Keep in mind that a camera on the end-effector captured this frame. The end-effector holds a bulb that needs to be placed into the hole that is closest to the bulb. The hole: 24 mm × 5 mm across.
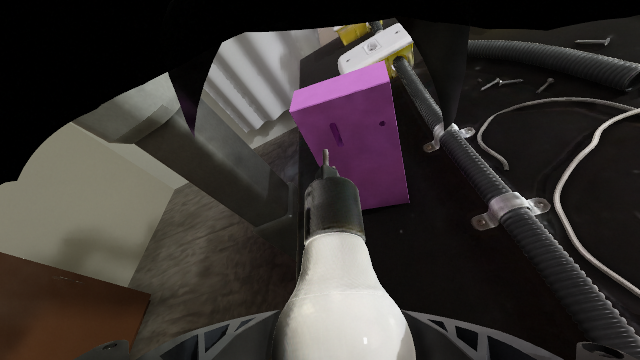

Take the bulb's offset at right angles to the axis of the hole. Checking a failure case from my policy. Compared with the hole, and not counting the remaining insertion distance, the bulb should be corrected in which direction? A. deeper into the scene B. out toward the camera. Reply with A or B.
B

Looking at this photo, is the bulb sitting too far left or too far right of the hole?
It's sitting too far left.

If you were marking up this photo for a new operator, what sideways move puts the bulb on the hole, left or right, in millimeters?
Right, 5 mm

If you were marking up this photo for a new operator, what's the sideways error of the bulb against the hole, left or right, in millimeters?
Left, 5 mm

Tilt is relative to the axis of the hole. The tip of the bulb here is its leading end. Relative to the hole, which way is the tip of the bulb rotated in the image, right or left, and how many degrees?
Left, 5 degrees

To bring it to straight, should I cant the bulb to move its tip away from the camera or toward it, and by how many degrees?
Tip away from the camera, 2°

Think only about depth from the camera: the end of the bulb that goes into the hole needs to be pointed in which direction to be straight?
Away from the camera
